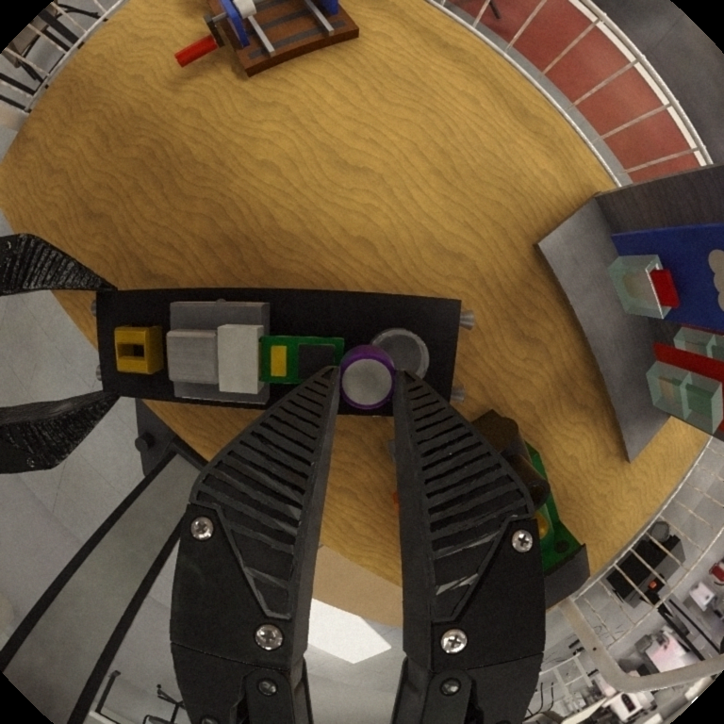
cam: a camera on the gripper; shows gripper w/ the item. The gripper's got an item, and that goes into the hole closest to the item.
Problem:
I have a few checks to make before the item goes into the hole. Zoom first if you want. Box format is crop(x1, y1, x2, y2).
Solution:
crop(240, 240, 470, 470)
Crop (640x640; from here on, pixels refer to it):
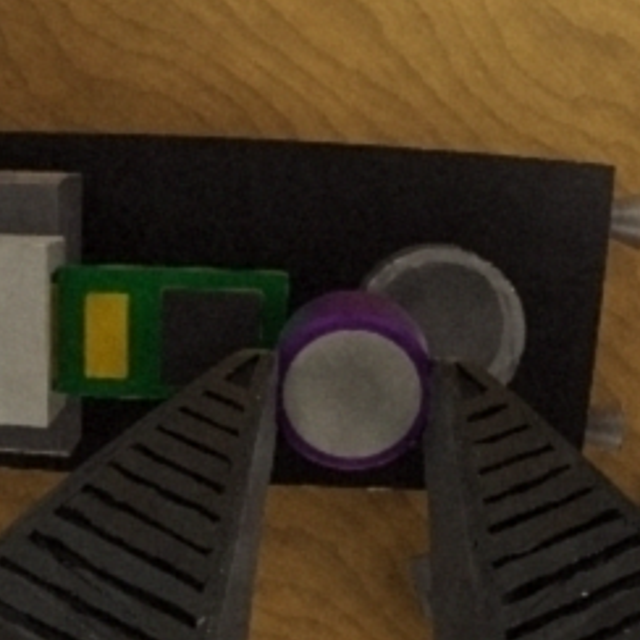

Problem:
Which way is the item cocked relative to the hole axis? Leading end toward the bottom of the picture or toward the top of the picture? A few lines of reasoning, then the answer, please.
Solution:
Leading end at [351, 363]
10 mm back along its center line: [352, 395]
If it were straight, that would be at [357, 386]
The difference has a component of 9.0 px toward the bottom of the picture
At about 9.09 px/mm, that's 9.0 / 9.09 = 1.0 mm
Its back end leans asin(1.0 / 10) = 6° that way, so its leading end points toward the top of the picture
So: up

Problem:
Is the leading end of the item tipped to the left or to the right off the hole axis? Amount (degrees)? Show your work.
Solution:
Leading end at [351, 363]
10 mm back along its center line: [352, 395]
If it were straight, that would be at [357, 386]
The difference has a component of 5.5 px to the left
At about 9.43 px/mm, that's 5.5 / 9.43 = 0.6 mm
Its back end leans asin(0.6 / 10) = 3° that way, so its leading end points to the right
So: 3° right

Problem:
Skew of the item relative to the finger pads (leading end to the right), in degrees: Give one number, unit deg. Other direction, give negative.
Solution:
0
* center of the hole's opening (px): [439, 336]
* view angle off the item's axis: 20°
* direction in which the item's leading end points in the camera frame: [0.01, -0.31, 0.95]
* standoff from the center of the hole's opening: 11.5 mm
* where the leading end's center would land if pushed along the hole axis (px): [345, 341]
